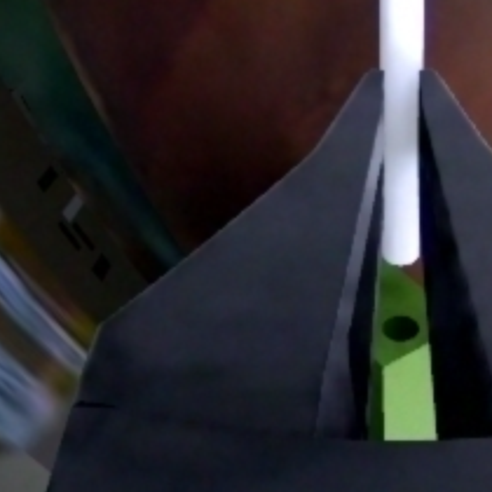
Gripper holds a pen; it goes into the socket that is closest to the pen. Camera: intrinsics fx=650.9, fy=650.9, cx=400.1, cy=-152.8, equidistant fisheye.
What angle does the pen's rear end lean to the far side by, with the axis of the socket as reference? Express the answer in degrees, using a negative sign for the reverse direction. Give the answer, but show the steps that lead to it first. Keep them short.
Leading end at (400, 253)
50 mm back along its center line: (401, 45)
If it were straight, that would be at (402, 44)
The difference has a component of 1.1 px to the near side
At about 2.27 px/mm, that's 1.1 / 2.27 = 0.5 mm
Its rear end leans asin(0.5 / 50) = 1° that way, so its leading end points to the far side
Answer: -1
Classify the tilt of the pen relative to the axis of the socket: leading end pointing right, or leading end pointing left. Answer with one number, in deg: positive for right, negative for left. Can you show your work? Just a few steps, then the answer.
Leading end at (400, 253)
50 mm back along its center line: (401, 45)
If it were straight, that would be at (402, 44)
The difference has a component of 1.4 px left
At about 5.65 px/mm, that's 1.4 / 5.65 = 0.2 mm
Its rear end leans asin(0.2 / 50) = 0° that way
Answer: 0
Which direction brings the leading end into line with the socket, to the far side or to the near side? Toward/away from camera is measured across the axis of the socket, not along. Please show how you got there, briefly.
Leading end at (400, 253), socket at (400, 328)
Gap along the axis ≈ 23.5 mm
Pushed straight in, it lands at (400, 323)
Its miss has a component of 4.9 px to the far side
Scale that way ≈ 3.04 px/mm
Offset = 4.9 / 3.04 = 1.6 mm
Answer: Near side
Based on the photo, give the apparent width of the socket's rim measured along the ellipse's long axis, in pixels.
38 px
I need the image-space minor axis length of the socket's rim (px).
26 px
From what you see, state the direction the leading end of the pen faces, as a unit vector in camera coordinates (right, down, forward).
[0.00, 0.99, 0.13]
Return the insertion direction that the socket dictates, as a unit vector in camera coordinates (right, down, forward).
[-0.01, 0.99, 0.12]
